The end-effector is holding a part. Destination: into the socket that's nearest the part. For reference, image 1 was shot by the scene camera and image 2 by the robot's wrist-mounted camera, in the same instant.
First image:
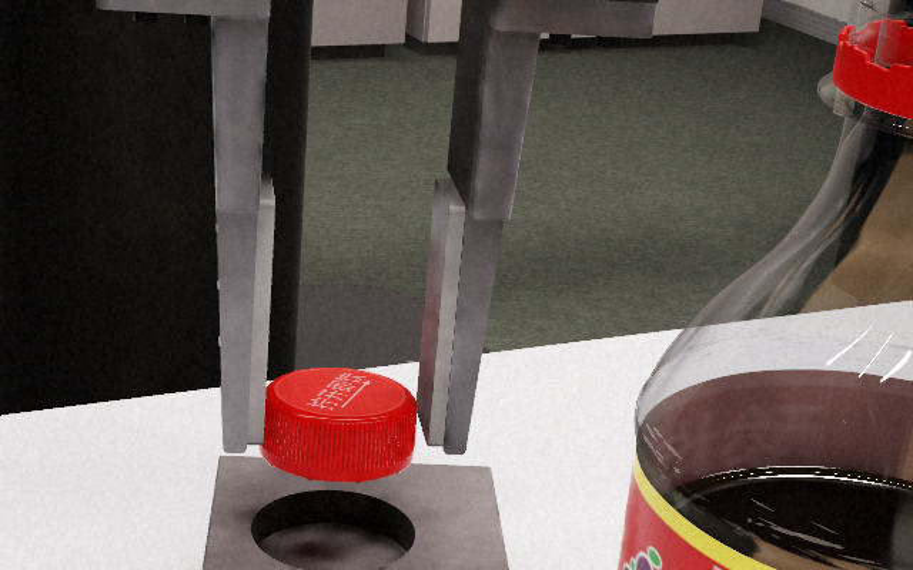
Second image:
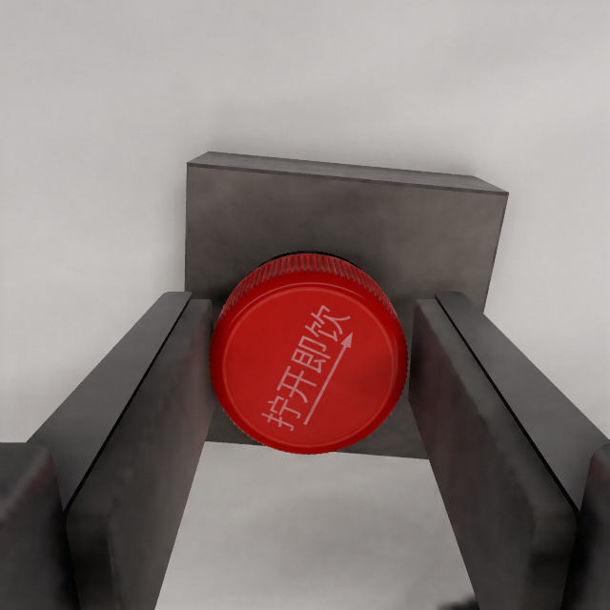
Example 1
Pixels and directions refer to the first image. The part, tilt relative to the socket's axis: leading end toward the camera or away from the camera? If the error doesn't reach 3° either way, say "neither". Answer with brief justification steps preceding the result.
If it were straight, the part would be seen about 63° from end-on
It's seen about 67° from end-on
Its tail end leans 67 - 63 = 4° away from the camera, so its leading end points toward the camera
So: Toward

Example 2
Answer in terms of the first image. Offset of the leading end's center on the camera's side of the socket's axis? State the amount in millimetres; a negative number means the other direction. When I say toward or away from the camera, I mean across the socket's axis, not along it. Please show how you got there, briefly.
The first image: leading end at (336, 452), socket at (333, 529)
The second image: leading end at (307, 341), socket at (307, 330)
Let g be the gap along the axis, d the offset away from the first image's camera, and s the offset to the right in the first image
s ≈ -0.4 mm
In the first image it looks 14.7 mm out along the axis: 0.87 g + 0.5 d = 14.7
In the second image it looks 1.8 mm out along the axis: 0.39 g - 0.92 d + 0.1 s = 1.8
Solving: g = 14.5 mm, d = 4.2 mm
So: -4.2
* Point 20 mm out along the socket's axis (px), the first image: (339, 437)
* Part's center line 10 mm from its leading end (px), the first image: (339, 403)
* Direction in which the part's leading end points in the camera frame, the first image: [-0.09, 0.95, 0.30]
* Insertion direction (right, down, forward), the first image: [-0.08, 0.93, 0.36]
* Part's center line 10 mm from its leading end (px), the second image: (308, 364)
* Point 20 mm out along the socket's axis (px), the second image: (306, 378)
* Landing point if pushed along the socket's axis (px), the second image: (308, 310)
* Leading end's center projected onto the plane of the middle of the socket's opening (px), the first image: (332, 519)
